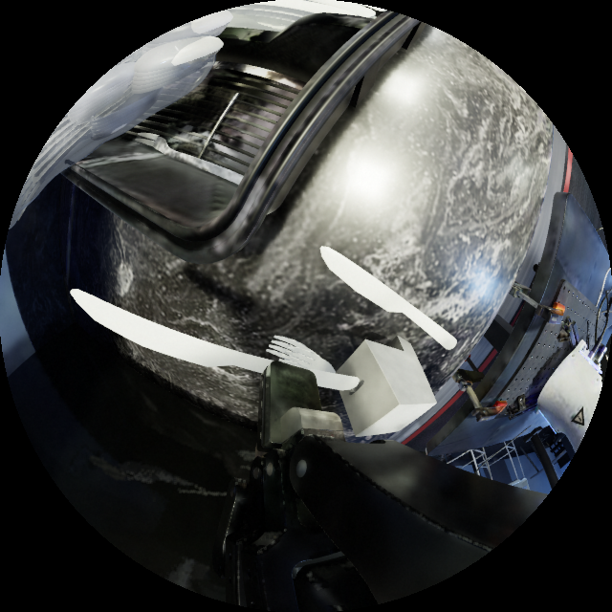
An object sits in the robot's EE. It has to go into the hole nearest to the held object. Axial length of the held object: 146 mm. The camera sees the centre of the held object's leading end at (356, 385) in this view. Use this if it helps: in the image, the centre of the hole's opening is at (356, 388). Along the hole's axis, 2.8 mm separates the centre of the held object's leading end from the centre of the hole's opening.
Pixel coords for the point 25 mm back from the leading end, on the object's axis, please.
(320, 379)
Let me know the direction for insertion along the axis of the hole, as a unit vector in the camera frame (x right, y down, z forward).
[0.85, 0.31, 0.43]
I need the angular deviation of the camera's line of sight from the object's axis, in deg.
45°
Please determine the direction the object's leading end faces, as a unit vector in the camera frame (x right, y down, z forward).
[0.84, 0.32, 0.43]
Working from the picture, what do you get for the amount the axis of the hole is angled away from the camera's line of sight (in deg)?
46°
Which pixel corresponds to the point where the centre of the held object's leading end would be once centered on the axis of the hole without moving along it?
(353, 387)
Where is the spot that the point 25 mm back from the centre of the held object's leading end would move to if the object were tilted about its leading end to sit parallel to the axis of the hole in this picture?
(320, 380)
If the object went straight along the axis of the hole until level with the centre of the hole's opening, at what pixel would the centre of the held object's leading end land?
(359, 385)
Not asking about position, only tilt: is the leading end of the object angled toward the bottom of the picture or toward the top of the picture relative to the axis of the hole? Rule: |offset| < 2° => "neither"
neither
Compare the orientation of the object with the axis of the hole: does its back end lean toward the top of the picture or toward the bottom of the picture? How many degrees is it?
0°
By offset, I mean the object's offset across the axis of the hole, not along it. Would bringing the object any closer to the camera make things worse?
Yes
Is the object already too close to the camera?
Yes
